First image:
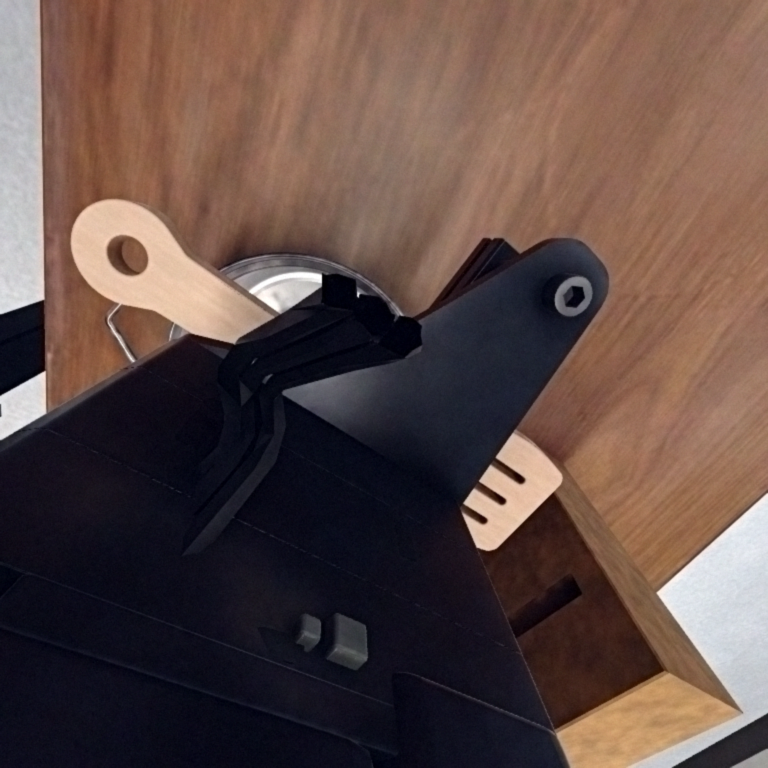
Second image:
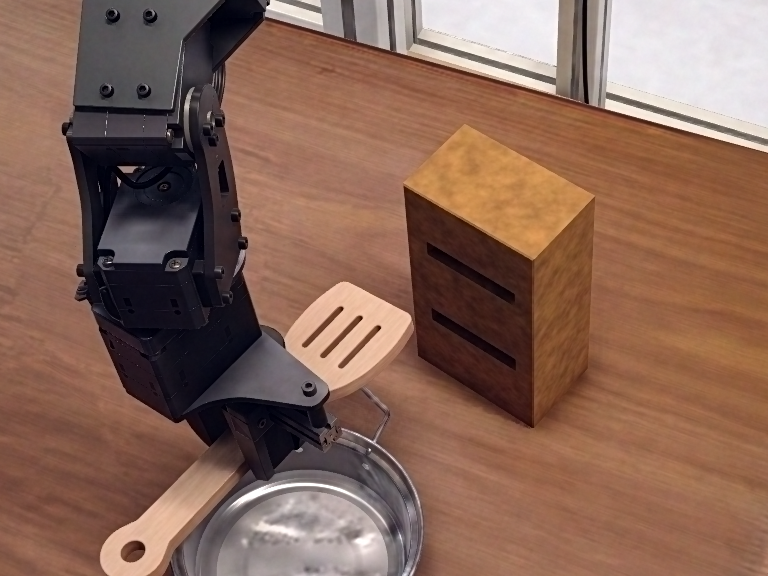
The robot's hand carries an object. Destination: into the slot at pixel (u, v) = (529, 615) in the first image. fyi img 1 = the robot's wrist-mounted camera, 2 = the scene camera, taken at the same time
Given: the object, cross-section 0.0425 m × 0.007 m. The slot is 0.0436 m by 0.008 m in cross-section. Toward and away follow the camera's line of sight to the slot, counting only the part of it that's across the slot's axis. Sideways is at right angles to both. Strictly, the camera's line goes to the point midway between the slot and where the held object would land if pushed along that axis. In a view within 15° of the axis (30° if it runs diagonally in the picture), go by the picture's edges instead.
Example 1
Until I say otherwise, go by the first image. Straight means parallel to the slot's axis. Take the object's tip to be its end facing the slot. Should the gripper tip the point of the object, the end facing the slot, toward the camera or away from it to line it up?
Away from it
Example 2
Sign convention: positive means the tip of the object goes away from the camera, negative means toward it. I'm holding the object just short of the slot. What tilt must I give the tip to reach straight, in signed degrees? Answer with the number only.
2
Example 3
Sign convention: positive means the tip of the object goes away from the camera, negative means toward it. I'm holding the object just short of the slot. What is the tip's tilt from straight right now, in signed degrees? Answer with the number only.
-2
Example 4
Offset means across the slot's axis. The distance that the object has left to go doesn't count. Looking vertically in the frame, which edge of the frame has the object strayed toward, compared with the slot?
The top edge
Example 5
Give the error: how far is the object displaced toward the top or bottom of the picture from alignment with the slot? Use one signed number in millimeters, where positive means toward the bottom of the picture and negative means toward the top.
-30.3 mm
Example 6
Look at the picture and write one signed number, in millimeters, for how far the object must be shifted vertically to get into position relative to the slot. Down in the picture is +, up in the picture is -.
+30.3 mm
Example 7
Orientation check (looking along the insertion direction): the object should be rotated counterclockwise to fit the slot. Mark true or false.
False
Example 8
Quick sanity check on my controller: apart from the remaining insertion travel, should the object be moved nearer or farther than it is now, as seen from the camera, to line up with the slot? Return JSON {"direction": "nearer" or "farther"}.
{"direction": "farther"}
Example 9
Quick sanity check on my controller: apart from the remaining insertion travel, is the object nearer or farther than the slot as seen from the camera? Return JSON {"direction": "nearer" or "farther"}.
{"direction": "nearer"}
